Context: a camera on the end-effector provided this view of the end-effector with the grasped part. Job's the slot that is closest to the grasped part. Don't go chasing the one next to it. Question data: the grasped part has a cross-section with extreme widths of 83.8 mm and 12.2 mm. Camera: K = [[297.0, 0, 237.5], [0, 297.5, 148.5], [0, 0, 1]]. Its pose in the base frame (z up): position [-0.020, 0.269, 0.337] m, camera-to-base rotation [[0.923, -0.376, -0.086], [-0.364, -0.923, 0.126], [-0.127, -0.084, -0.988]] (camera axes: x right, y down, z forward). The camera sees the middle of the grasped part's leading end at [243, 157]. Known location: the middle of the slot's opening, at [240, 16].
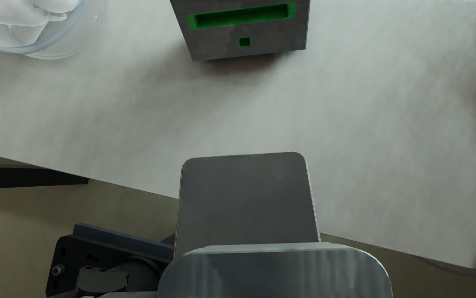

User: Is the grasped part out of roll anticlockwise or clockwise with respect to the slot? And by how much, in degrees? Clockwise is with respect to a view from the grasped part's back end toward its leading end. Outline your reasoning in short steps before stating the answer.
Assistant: Across its leading end, its midline runs from [189, 160] to [298, 154]
Matched to the slot, that would run from [190, 162] to [298, 152]
So it's rolled about 3° clockwise
Answer: clockwise, 3 deg

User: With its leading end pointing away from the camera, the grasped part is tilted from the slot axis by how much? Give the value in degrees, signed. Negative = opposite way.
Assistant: 6

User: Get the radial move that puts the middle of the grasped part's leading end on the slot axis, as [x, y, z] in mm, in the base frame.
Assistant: [-0.7, -1.6, -4.6]

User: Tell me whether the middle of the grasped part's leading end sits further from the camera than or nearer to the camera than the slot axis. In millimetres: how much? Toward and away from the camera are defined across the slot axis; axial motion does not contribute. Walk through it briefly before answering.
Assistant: Leading end at [243, 157], slot at [240, 16]
Gap along the axis ≈ 145.0 mm
Pushed straight in, it lands at [240, 11]
Its miss has a component of 4.5 px nearer to the camera
Scale that way ≈ 0.93 px/mm
Offset = 4.5 / 0.93 = 4.8 mm
Answer: nearer, 4.8 mm

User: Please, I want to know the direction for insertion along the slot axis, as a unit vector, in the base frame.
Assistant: [0.29, 0.89, -0.36]

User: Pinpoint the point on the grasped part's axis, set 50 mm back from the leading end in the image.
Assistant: [246, 229]

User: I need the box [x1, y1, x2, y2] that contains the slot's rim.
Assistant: [192, 3, 288, 28]

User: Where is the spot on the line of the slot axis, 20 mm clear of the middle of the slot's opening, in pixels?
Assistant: [241, 32]

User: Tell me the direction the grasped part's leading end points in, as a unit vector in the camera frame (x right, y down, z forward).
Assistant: [-0.02, -0.84, 0.54]
